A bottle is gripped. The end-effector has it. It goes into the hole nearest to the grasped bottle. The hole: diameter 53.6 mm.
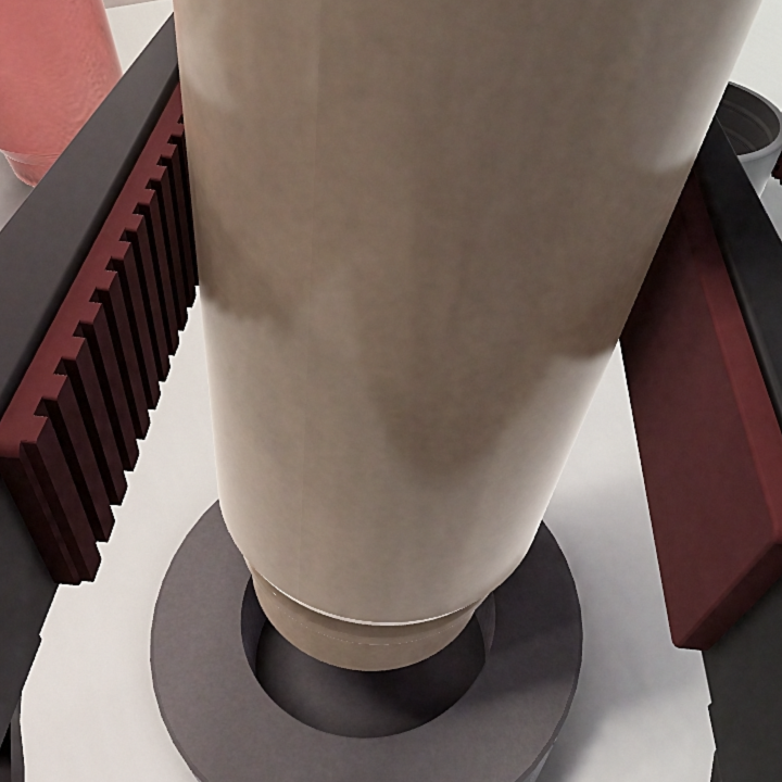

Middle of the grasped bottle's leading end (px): [369, 560]
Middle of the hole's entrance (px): [368, 605]
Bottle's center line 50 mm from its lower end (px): [395, 392]
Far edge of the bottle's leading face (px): [364, 468]
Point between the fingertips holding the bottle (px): [431, 119]
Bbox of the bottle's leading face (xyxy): [251, 468, 481, 672]
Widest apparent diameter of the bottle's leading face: 231 px
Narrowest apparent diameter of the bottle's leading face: 202 px
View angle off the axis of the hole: 26°
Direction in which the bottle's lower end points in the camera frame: [-0.13, 0.69, 0.71]
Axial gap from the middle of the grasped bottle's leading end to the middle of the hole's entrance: 11.9 mm

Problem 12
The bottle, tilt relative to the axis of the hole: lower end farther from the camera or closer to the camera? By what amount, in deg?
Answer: Closer, 2°

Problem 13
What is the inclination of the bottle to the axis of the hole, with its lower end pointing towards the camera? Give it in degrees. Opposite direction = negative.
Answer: 2

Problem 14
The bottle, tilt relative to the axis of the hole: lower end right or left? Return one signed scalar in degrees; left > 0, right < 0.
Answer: 6

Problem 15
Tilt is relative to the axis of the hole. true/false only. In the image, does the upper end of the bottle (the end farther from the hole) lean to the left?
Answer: false

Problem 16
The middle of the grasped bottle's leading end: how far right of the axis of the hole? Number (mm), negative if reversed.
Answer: 0.5

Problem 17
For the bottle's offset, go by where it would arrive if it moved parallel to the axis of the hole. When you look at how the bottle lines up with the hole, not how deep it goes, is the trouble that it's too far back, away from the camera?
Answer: Yes

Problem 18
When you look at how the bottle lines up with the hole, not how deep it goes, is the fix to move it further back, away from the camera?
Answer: No
